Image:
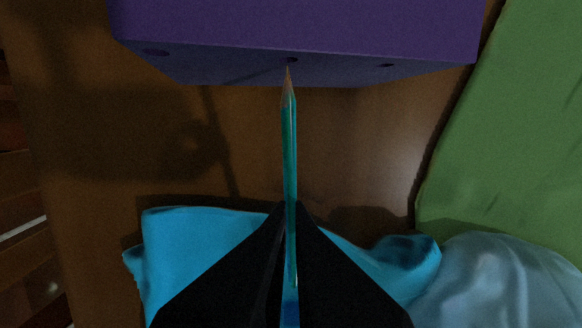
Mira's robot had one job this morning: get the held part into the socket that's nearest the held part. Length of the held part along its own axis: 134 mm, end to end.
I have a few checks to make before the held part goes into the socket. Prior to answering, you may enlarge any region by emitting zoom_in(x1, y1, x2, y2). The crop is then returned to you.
zoom_in(240, 30, 340, 130)
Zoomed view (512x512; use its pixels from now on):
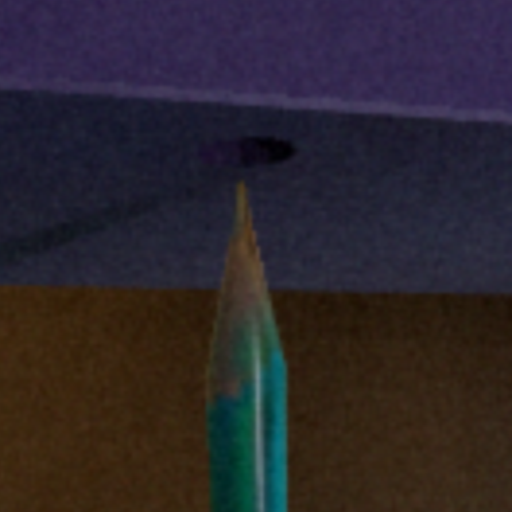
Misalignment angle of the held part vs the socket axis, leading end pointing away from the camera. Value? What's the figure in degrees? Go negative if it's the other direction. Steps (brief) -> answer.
If it were straight, the held part would be seen about 78° from end-on
It's seen about 92° from end-on
Its rear end leans 92 - 78 = 14° away from the camera, so its leading end points towards the camera
So: -14
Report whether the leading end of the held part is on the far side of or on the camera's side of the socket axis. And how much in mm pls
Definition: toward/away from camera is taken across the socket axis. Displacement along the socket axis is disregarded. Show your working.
Leading end at (240, 181), socket at (244, 152)
Gap along the axis ≈ 0.9 mm
Pushed straight in, it lands at (240, 168)
Its miss has a component of 16.0 px away from the camera
Scale that way ≈ 3.42 px/mm
Offset = 16.0 / 3.42 = 4.7 mm
So: Far side, 4.7 mm
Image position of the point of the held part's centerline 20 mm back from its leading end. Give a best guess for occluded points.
(247, 446)
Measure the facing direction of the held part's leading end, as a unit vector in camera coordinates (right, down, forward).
[-0.02, -0.89, -0.46]
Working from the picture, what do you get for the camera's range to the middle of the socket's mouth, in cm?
8.5 cm
